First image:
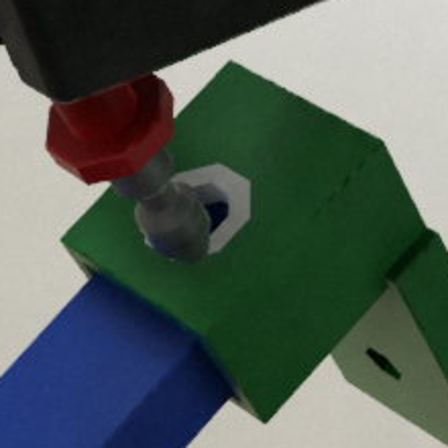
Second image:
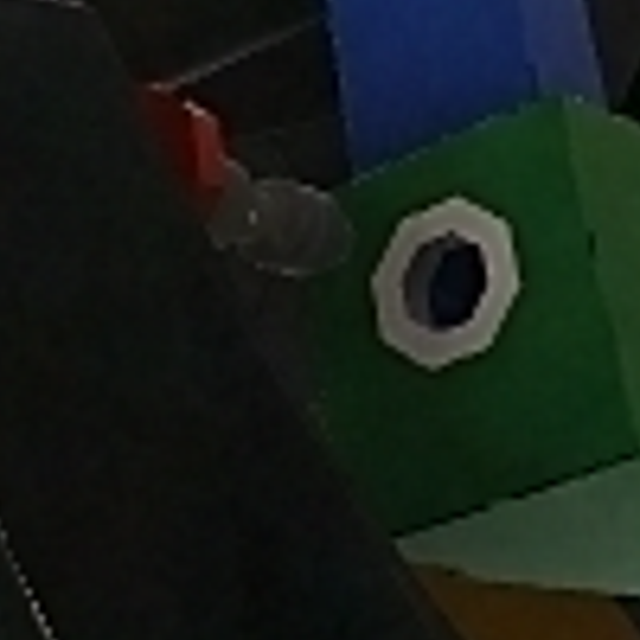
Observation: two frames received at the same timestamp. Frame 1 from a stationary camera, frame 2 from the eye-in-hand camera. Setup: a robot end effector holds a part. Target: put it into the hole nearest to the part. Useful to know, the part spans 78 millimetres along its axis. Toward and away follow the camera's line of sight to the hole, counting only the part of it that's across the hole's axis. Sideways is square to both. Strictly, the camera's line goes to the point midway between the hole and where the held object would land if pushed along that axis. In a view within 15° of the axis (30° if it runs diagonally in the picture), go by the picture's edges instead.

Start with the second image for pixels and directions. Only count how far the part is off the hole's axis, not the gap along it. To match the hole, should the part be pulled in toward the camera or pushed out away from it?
Pulled in
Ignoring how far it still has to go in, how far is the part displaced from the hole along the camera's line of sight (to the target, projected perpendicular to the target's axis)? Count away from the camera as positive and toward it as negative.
+7 mm
